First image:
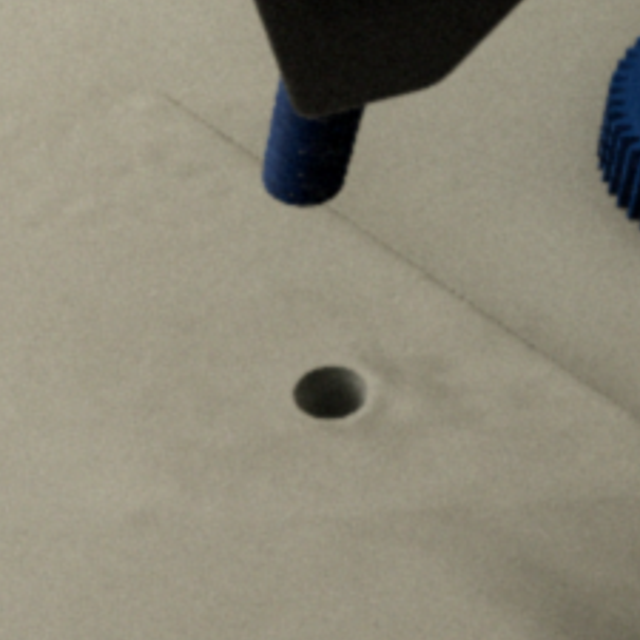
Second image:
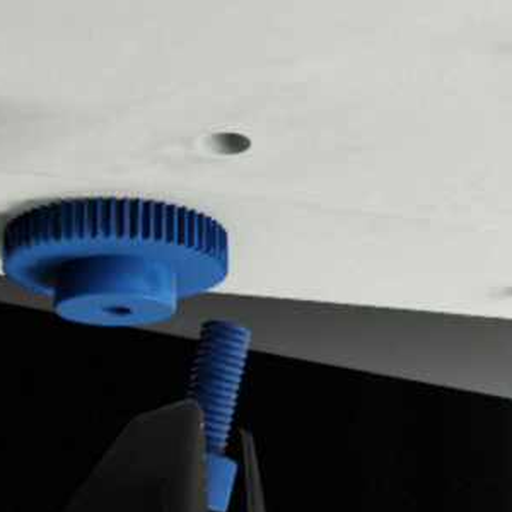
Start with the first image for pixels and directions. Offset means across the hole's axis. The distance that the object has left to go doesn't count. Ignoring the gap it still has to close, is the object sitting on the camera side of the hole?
Yes
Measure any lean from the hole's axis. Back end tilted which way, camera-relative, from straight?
Toward the camera.
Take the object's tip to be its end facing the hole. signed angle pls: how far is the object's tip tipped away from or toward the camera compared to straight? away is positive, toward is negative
+8°
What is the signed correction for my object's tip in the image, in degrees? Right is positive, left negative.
12°
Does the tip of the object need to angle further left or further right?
Further right
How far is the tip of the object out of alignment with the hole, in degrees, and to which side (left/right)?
12 degrees, left
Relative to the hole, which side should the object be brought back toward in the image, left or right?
Right
